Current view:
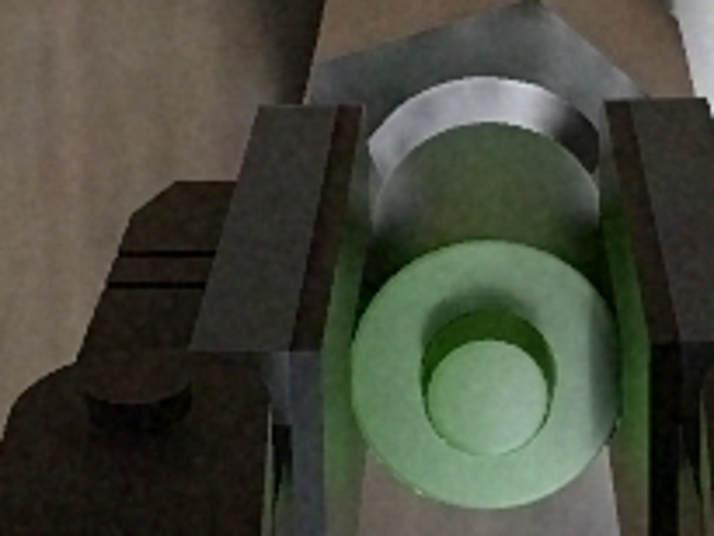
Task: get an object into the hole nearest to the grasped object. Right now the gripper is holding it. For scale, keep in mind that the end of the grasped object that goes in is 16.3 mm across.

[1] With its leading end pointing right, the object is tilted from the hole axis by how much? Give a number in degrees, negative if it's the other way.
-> 0.1

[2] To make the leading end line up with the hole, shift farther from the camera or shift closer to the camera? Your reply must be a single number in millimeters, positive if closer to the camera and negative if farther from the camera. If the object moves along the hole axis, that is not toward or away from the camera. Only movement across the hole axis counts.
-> 0.4

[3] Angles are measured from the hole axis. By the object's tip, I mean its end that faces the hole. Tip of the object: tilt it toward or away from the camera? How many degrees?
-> Toward, 5.9°

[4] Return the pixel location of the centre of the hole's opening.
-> (486, 206)

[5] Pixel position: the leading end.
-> (488, 236)

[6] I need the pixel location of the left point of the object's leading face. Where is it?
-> (369, 236)

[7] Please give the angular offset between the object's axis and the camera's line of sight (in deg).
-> 18.7

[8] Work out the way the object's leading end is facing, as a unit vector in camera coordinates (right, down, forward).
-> [-0.03, -0.10, 0.99]

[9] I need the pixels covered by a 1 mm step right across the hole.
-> 14.4

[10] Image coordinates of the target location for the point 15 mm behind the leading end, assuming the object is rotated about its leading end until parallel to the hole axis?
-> (488, 339)

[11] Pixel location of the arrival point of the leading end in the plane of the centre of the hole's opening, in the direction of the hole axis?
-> (488, 212)

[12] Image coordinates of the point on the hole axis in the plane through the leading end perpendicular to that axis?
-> (486, 230)
